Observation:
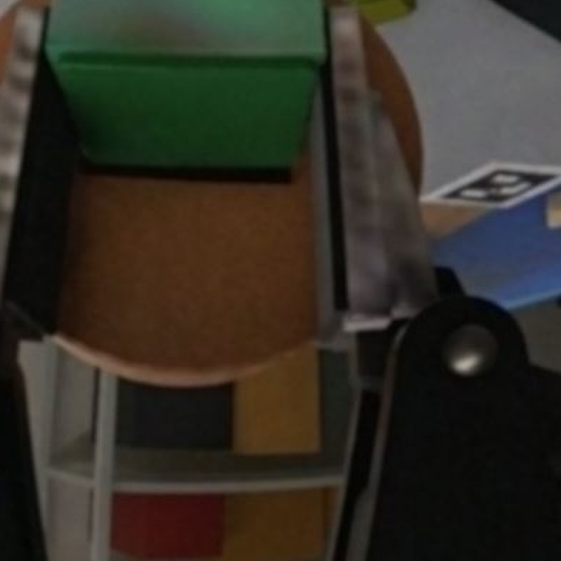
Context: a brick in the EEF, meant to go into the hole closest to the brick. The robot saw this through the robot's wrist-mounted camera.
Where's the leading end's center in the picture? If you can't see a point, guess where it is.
(192, 134)
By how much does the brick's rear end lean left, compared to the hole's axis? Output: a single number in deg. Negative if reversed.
4
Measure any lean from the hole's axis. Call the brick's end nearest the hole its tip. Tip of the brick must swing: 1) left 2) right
1
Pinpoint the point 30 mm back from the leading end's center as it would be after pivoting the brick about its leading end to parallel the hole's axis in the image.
(202, 40)
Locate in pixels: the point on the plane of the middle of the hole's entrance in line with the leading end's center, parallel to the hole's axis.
(191, 144)
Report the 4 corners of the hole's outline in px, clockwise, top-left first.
(76, 80), (303, 92), (306, 184), (65, 172)
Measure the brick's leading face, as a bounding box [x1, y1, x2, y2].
[84, 97, 300, 170]
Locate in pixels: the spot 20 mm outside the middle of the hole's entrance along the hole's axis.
(192, 78)
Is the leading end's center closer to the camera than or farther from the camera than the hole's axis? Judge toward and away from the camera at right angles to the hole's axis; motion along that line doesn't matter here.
Closer
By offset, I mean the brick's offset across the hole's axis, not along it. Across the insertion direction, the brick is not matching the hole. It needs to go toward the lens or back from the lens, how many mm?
Back from the lens, 2 mm.
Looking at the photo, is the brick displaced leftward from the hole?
No
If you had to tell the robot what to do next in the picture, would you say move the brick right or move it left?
I'd say move it left.
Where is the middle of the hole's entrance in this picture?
(187, 133)
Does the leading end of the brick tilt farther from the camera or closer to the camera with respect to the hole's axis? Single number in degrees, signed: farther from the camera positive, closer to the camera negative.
-2
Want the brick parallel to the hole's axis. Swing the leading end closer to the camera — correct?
No
